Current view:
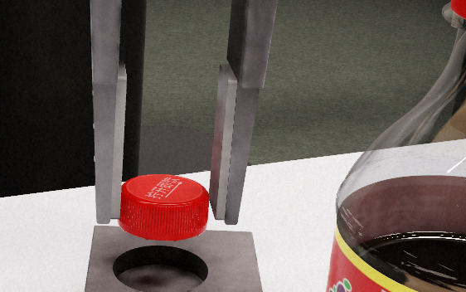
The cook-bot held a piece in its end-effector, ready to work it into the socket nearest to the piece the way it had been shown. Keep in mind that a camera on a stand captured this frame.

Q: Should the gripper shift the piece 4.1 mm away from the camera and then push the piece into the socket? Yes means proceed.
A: No. That move goes the wrong way. Swing the piece's upper end 4° toward the camera, pivoting on its leading end. Move the piece 4.1 mm toward the camera. Then slide it straight in.
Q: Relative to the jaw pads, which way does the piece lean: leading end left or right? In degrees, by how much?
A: 0°
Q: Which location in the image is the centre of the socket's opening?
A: (160, 268)
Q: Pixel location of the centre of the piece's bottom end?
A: (162, 223)
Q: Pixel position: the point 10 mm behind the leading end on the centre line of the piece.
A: (164, 195)
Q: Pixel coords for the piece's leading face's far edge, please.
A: (163, 206)
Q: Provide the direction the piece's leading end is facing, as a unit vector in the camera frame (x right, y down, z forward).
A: [-0.09, 0.95, 0.30]
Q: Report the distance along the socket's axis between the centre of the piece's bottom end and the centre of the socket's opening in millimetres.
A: 14.6 mm
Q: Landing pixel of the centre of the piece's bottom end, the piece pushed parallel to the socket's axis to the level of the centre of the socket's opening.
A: (159, 262)
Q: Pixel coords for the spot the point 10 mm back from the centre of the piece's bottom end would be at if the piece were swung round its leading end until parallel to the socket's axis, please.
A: (163, 196)
